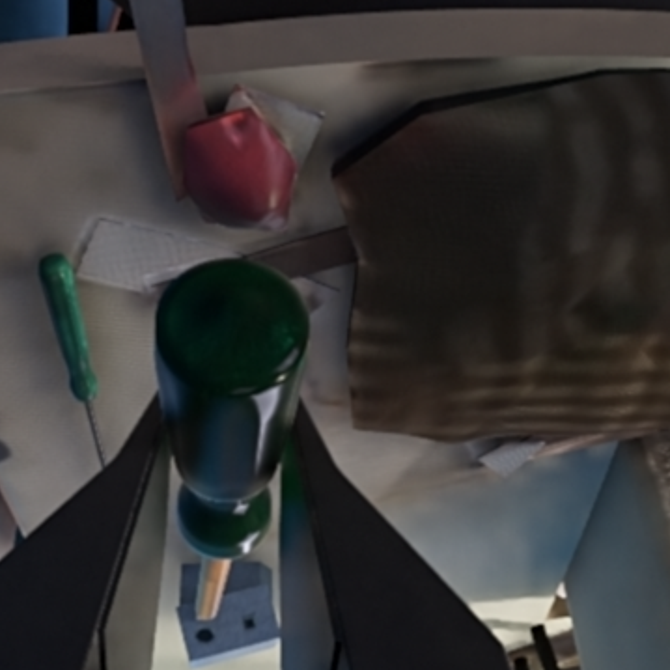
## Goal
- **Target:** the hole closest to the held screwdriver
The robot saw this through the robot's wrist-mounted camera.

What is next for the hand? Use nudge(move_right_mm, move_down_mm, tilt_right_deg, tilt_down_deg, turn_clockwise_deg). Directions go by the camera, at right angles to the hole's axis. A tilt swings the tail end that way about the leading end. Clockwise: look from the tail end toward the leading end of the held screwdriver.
nudge(-0.1, 5.5, -1, 4, 0)
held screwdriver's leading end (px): (204, 617)
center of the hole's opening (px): (204, 633)
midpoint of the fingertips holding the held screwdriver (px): (232, 418)
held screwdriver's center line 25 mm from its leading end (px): (205, 602)
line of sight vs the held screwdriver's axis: 12°
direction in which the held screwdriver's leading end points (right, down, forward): [-0.02, 0.41, 0.91]
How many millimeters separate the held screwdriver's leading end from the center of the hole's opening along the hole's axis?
Hard to tell from nearly end-on: probably 0 to 26 mm. A look from the side would settle it.
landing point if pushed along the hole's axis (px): (204, 618)
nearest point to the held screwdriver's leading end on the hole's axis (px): (204, 632)
